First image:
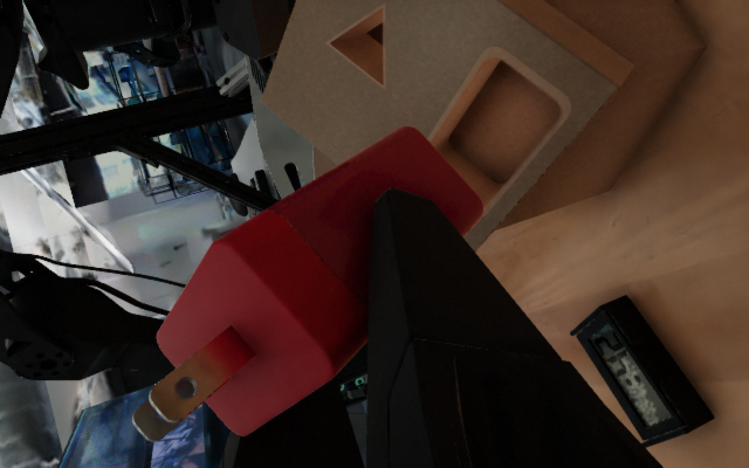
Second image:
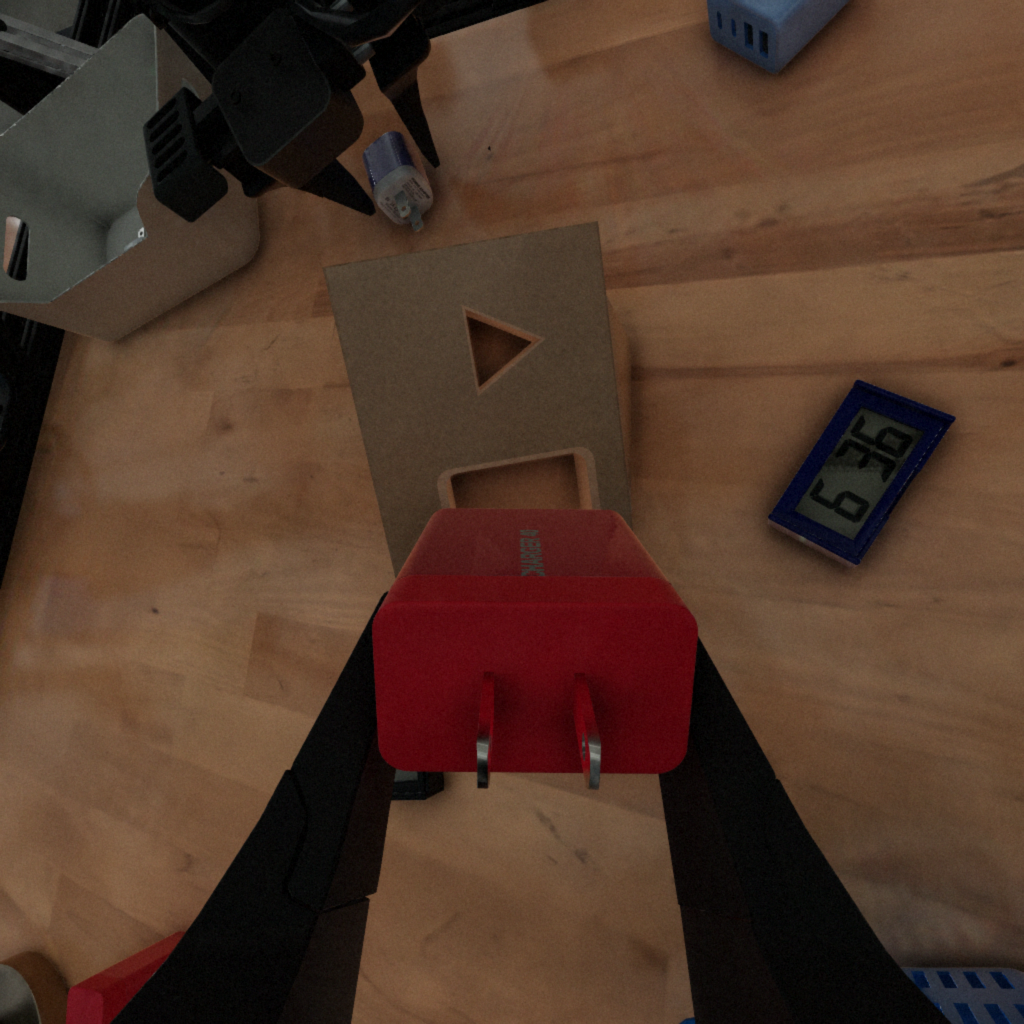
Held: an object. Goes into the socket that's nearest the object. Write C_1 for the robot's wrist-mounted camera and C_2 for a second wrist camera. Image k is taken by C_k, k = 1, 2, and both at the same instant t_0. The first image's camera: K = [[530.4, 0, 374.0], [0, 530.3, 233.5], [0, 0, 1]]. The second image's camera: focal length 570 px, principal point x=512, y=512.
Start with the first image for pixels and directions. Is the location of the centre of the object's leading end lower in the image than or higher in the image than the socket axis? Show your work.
Leading end at x=395, y=216, socket at x=484, y=139
Gap along the axis ≈ 57.1 mm
Pushed straight in, it lands at x=476, y=145
Its miss has a component of 7.8 px down in the image
Scale that way ≈ 2.95 px/mm
Offset = 7.8 / 2.95 = 2.6 mm
Answer: lower

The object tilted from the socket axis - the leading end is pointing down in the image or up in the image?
up

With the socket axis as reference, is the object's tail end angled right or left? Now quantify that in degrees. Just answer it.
left, 3 deg

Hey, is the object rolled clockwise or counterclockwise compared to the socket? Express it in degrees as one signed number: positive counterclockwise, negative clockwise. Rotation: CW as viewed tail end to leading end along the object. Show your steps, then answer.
Across its leading end, its midline runs from x=358, y=175 to x=432, y=257
Matched to the socket, that would run from x=354, y=181 to x=437, y=252
So it's rolled about 10° clockwise
Answer: -10

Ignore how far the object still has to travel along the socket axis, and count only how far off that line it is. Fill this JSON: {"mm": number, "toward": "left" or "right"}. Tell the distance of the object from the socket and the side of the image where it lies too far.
{"mm": 2.4, "toward": "left"}

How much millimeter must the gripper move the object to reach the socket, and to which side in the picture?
2.4 mm to the right

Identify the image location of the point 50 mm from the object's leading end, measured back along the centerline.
x=251, y=336

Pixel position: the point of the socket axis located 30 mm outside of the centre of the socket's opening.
x=448, y=170

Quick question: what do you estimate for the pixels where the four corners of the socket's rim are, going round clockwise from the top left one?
x=490, y=51, x=567, y=108, x=479, y=215, x=416, y=164

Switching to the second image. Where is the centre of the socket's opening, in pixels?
x=521, y=505

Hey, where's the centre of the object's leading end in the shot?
x=526, y=563

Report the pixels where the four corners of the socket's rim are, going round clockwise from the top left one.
x=443, y=475, x=584, y=450, x=595, y=533, x=460, y=557

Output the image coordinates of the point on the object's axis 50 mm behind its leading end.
x=532, y=673

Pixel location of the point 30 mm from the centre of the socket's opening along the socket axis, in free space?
x=530, y=530

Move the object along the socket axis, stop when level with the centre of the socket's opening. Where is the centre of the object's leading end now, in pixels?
x=510, y=504

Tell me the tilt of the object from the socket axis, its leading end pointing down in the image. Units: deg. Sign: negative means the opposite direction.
1
